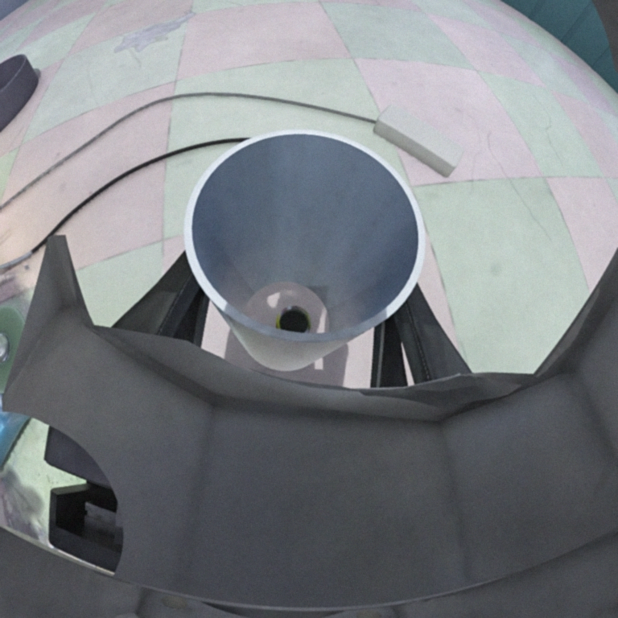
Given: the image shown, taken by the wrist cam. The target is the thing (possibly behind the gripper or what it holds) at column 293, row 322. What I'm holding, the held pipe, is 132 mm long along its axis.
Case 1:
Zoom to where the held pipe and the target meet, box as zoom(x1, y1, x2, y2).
zoom(220, 270, 350, 400)
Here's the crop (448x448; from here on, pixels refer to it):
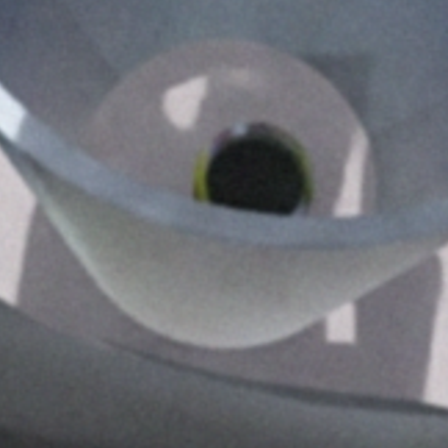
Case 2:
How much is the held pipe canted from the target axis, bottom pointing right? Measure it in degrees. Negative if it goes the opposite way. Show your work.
Bottom at [226, 184]
50 mm back along its center line: [241, 115]
If it were straight, that would be at [238, 115]
The difference has a component of 3.1 px right
At about 7.12 px/mm, that's 3.1 / 7.12 = 0.4 mm
Its tail end leans asin(0.4 / 50) = 0° that way
Final answer: 0
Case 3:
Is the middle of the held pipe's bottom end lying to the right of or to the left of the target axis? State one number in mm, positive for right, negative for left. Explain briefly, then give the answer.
Bottom at [226, 184], target at [254, 180]
Gap along the axis ≈ 2.2 mm
Pushed straight on, it lands at [226, 186]
Its miss has a component of 28.5 px left
Scale that way ≈ 5.33 px/mm
Offset = 28.5 / 5.33 = 5.3 mm
Final answer: -5.3
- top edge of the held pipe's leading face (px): [229, 30]
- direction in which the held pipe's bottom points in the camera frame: [-0.11, 0.24, 0.96]
